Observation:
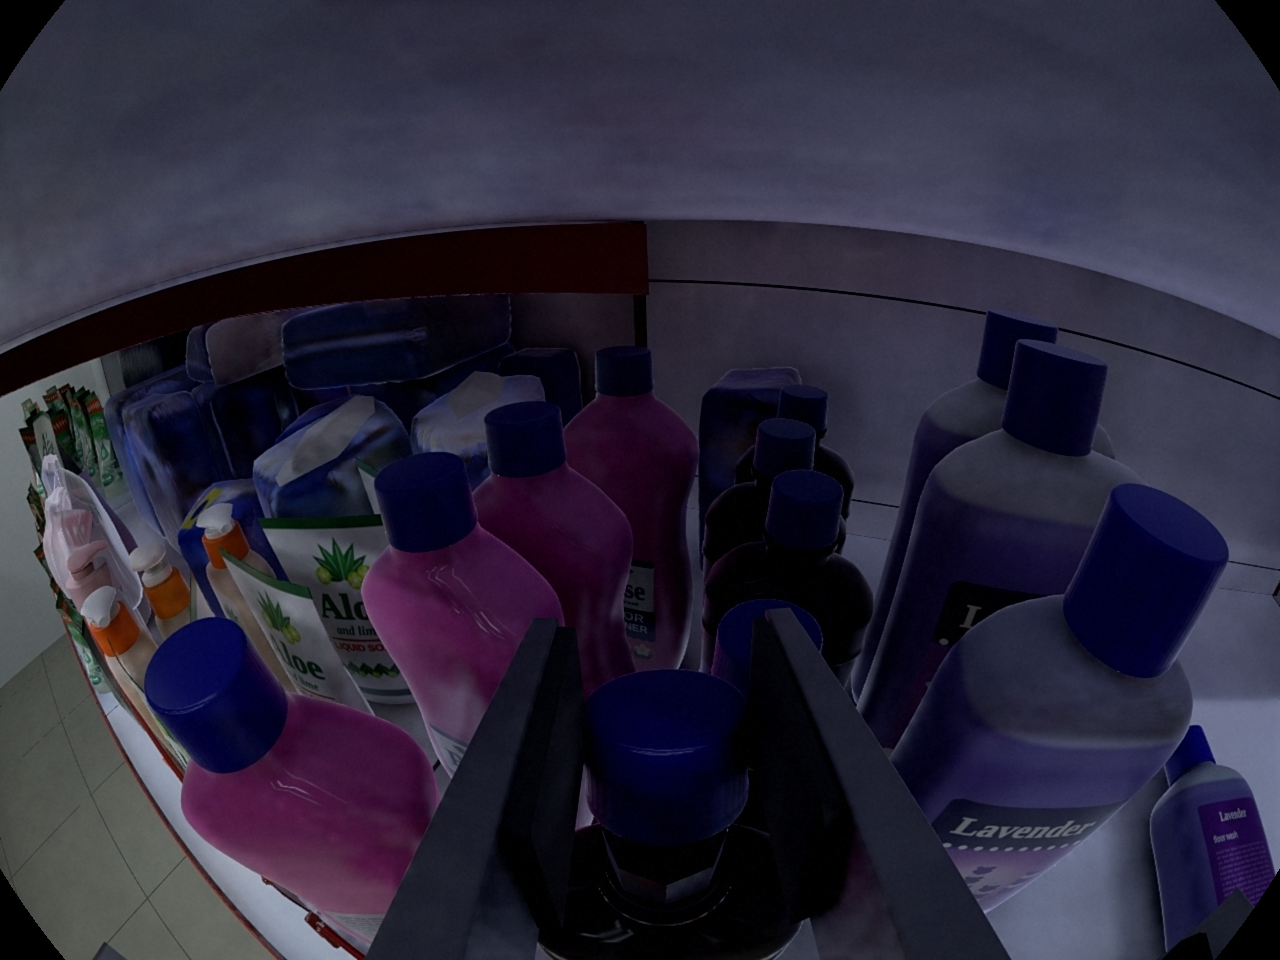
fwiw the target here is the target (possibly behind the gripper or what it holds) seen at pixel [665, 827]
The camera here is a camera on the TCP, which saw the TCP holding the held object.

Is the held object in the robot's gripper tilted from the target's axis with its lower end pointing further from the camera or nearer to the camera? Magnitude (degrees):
21° nearer

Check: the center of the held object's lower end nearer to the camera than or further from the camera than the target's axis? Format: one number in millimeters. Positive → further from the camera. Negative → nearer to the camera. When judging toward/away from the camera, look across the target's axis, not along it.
+4.2

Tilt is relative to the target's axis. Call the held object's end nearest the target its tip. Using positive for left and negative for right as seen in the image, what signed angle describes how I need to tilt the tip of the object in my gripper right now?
2°

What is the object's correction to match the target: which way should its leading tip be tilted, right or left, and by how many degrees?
Left, 2 degrees
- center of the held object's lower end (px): (667,790)
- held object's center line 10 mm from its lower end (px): (666,747)
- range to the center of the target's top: 10.2 cm
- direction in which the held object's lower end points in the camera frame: [0.04, 0.99, 0.10]
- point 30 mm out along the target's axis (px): (667,743)
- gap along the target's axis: 7.6 mm
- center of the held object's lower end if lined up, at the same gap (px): (665,811)
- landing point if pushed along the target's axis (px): (666,808)
